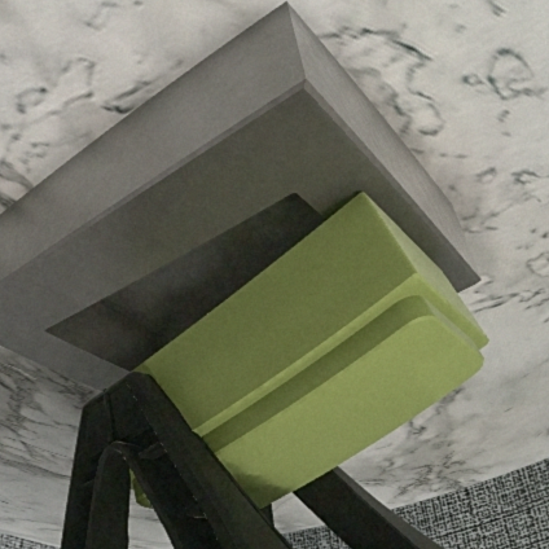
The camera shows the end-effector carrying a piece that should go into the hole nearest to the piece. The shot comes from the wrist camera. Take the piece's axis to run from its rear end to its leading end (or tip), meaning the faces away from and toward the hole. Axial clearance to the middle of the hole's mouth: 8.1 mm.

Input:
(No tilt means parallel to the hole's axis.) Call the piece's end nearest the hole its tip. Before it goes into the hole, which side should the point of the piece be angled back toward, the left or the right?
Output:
It should be angled back toward the right.
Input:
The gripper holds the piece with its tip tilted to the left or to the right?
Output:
The tip is tilted to the left.
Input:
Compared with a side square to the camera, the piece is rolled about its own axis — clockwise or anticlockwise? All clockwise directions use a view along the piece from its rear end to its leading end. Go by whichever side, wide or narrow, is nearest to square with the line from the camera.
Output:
anticlockwise
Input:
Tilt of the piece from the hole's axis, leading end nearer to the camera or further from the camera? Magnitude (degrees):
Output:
8° further
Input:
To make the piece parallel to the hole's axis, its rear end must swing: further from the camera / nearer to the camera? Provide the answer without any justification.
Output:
further
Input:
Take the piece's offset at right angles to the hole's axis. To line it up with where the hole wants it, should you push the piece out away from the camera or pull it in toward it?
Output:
Push out
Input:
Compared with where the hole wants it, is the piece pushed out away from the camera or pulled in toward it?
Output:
Pulled in
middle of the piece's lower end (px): [270, 339]
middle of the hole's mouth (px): [208, 309]
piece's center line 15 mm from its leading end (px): [296, 404]
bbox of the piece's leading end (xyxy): [95, 189, 441, 436]
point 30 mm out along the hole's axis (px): [215, 456]
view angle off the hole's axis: 58°
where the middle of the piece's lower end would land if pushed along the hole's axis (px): [266, 302]
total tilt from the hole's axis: 14°
